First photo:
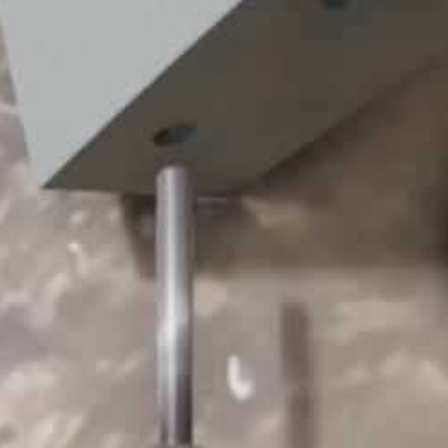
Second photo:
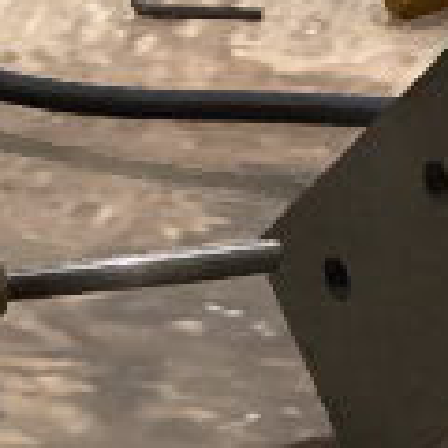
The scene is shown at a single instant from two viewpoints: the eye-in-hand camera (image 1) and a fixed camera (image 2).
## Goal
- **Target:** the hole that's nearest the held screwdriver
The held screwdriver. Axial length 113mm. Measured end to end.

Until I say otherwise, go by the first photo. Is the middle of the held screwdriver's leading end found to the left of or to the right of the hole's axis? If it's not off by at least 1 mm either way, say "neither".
Left
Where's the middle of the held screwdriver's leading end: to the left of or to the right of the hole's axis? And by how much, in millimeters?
Left, 1.4 mm
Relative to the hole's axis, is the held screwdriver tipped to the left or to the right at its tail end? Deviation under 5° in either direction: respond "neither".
Left
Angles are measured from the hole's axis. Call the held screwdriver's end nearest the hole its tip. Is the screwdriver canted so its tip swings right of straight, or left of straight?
Right
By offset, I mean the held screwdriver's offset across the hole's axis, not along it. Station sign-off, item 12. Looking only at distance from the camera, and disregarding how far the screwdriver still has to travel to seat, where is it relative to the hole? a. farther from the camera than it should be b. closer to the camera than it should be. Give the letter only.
b
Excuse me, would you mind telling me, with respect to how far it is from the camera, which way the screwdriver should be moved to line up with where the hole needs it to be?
Farther from the camera
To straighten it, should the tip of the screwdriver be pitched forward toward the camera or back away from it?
The tip should be pitched forward toward the camera.
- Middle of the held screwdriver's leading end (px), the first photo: [173, 170]
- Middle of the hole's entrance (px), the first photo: [173, 134]
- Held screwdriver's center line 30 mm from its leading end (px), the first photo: [177, 388]
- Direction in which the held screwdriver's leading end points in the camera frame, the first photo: [-0.03, -0.97, 0.26]
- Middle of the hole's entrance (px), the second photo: [337, 278]
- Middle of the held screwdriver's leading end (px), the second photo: [281, 254]
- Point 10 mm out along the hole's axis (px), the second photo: [272, 298]
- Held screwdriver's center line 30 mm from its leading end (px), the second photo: [60, 281]
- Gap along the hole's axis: 7.7 mm
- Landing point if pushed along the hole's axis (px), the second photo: [330, 239]
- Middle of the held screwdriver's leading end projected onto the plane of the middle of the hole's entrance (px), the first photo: [159, 122]
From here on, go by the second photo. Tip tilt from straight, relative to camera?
10° toward the camera.
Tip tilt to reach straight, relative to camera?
10° away from the camera.
